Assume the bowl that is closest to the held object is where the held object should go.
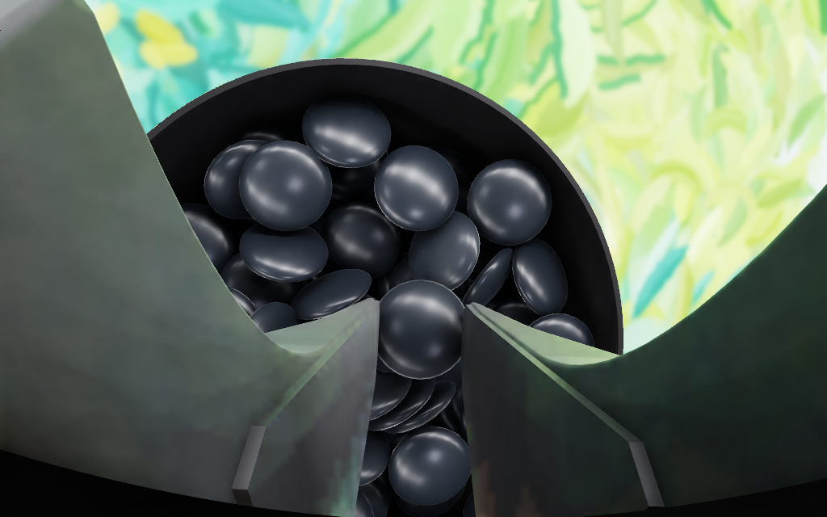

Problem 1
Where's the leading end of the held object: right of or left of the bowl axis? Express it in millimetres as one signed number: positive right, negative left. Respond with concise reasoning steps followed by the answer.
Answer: Leading end at [420, 329], bowl at [364, 345]
Gap along the axis ≈ 3.0 mm
Pushed straight in, it lands at [417, 327]
Its miss has a component of 53.0 px right
Scale that way ≈ 4.34 px/mm
Offset = 53.0 / 4.34 = 12.2 mm
Final answer: 12.2

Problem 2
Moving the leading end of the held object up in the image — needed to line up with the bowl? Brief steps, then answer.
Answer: Leading end at [420, 329], bowl at [364, 345]
Gap along the axis ≈ 3.0 mm
Pushed straight in, it lands at [417, 327]
Its miss has a component of 16.4 px up in the image
Scale that way ≈ 4.41 px/mm
Offset = 16.4 / 4.41 = 3.7 mm
Final answer: No

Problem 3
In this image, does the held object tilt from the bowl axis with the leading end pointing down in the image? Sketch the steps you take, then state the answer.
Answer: Leading end at [420, 329]
10 mm back along its center line: [423, 329]
If it were straight, that would be at [430, 334]
The difference has a component of 4.9 px up in the image
At about 4.81 px/mm, that's 4.9 / 4.81 = 1.0 mm
Its back end leans asin(1.0 / 10) = 6° that way, so its leading end points down in the image
Final answer: Yes
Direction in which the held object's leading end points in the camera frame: [-0.06, 0.11, 0.99]
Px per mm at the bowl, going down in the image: 4.4
